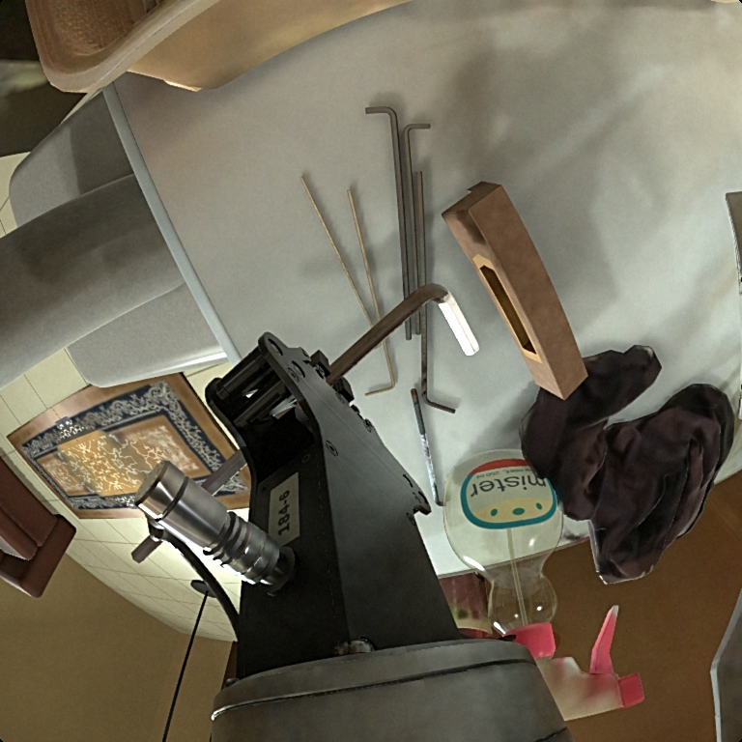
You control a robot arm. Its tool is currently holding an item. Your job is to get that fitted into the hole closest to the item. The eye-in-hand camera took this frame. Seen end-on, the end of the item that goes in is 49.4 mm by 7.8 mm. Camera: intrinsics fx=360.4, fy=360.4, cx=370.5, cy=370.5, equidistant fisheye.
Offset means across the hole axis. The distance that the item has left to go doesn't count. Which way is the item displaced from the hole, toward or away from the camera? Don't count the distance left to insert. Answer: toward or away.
away
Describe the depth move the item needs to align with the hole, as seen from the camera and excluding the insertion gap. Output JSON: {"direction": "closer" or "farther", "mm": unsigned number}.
{"direction": "closer", "mm": 21.5}
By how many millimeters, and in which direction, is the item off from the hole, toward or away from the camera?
21.5 mm away from the camera
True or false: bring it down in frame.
True
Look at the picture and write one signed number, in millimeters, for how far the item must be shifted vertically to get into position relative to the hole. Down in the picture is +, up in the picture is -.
+16.6 mm
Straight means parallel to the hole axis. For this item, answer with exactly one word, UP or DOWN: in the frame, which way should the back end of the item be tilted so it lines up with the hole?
UP
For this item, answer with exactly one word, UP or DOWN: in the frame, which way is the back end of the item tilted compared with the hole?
DOWN
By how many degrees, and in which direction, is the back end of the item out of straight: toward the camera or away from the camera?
4°, toward the camera
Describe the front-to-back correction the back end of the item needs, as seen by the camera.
Leaning away from the camera
